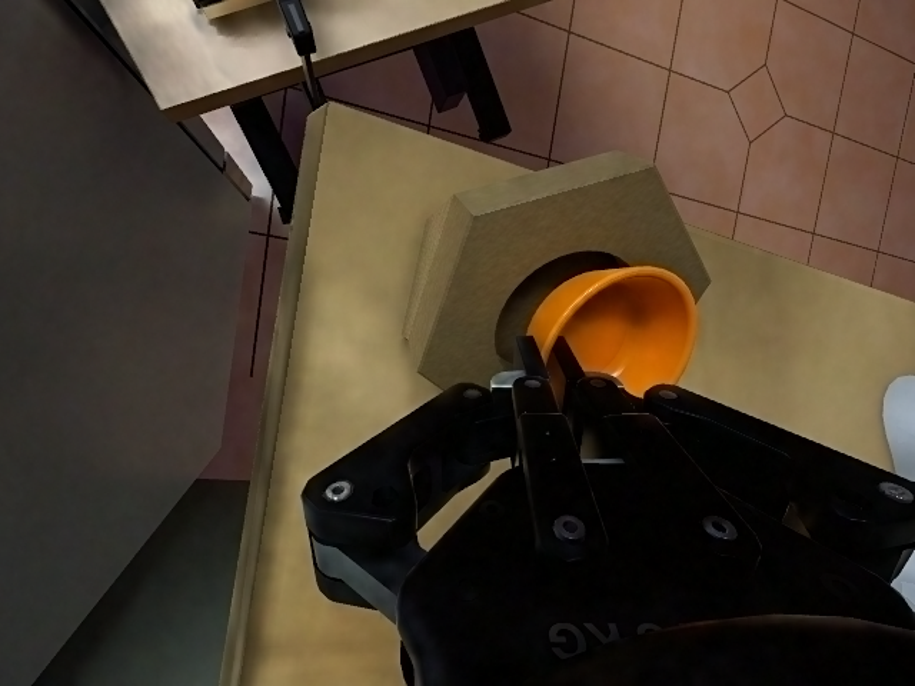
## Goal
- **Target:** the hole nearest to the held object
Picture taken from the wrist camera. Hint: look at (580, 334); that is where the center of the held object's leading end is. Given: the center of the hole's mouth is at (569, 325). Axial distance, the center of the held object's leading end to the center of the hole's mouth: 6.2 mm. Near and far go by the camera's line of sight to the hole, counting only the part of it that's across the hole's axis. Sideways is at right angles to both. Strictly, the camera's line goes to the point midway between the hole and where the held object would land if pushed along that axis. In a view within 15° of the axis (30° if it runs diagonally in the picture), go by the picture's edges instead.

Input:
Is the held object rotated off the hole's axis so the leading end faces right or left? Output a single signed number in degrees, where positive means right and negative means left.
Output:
-10

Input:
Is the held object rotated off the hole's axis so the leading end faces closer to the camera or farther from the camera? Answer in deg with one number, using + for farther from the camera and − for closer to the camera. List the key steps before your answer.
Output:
Leading end at (580, 334)
20 mm back along its center line: (609, 353)
If it were straight, that would be at (603, 360)
The difference has a component of 1.0 px closer to the camera
At about 1.62 px/mm, that's 1.0 / 1.62 = 0.6 mm
Its back end leans asin(0.6 / 20) = 2° that way, so its leading end points farther from the camera
Final answer: 2

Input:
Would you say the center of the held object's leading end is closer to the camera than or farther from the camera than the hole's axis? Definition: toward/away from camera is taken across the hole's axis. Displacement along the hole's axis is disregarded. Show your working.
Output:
Leading end at (580, 334), hole at (569, 325)
Gap along the axis ≈ 6.2 mm
Pushed straight in, it lands at (574, 327)
Its miss has a component of 4.7 px farther from the camera
Scale that way ≈ 1.58 px/mm
Offset = 4.7 / 1.58 = 3.0 mm
Final answer: farther

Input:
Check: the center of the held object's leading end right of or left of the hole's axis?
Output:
right

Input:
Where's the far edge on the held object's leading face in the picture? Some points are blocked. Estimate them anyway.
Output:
(611, 368)

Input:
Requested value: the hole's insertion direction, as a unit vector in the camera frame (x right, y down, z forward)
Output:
[-0.24, -0.55, 0.80]

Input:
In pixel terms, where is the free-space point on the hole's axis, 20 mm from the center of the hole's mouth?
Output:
(591, 350)

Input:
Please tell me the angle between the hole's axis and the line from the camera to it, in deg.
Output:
43°

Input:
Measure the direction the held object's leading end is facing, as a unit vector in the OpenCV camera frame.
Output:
[-0.35, -0.41, 0.84]
